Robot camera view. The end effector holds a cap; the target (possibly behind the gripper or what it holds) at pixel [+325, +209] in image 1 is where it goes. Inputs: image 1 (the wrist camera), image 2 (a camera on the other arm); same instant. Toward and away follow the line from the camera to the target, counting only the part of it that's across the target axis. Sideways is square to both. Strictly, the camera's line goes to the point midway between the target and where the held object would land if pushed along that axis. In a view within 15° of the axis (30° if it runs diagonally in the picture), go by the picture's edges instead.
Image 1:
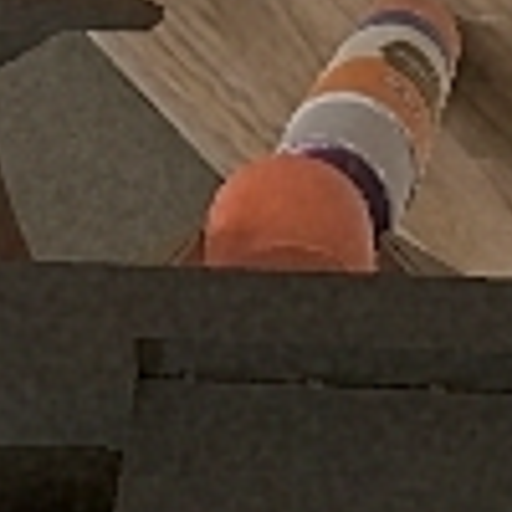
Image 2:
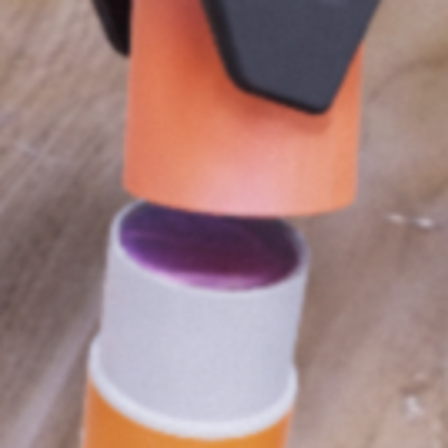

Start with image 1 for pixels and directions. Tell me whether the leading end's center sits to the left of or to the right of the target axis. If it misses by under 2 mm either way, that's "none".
left

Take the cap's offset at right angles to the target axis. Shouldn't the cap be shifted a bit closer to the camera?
Yes

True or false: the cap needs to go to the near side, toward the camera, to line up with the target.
True

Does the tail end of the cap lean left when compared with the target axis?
no

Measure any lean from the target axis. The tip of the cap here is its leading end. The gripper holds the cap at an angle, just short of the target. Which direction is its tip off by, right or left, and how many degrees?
Left, 16 degrees
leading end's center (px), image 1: [289, 232]
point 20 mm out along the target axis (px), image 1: [295, 269]
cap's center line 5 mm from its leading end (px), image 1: [289, 250]
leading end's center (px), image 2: [237, 189]
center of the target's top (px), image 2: [209, 239]
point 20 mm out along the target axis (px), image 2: [229, 90]
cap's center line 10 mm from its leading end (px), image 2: [242, 105]
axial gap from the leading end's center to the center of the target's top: 9.0 mm
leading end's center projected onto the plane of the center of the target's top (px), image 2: [228, 255]
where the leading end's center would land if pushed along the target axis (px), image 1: [302, 207]
